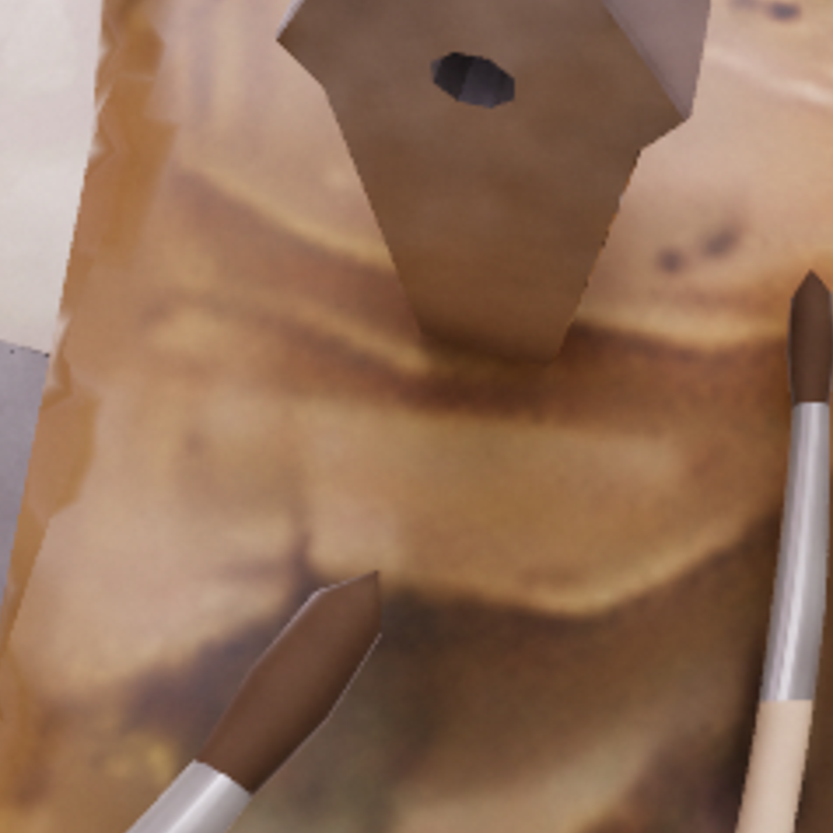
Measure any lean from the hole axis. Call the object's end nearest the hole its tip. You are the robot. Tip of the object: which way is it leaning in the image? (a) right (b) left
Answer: a

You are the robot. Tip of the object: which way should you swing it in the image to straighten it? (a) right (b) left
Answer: b

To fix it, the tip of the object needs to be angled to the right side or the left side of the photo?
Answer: It needs to be angled to the left side.

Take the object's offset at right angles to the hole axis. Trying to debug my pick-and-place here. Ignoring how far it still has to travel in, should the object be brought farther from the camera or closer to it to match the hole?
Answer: Closer

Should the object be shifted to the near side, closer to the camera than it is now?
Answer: Yes

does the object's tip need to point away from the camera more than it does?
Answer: no

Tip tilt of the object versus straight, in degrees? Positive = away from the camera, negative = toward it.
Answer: +14°

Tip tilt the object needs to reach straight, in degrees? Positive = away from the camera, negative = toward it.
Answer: -14°

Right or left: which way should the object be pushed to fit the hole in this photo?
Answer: It should be pushed to the left.

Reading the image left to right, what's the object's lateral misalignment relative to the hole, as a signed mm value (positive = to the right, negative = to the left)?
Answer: +6.3 mm

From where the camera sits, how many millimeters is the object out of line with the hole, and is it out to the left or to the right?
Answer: 6.3 mm, to the right
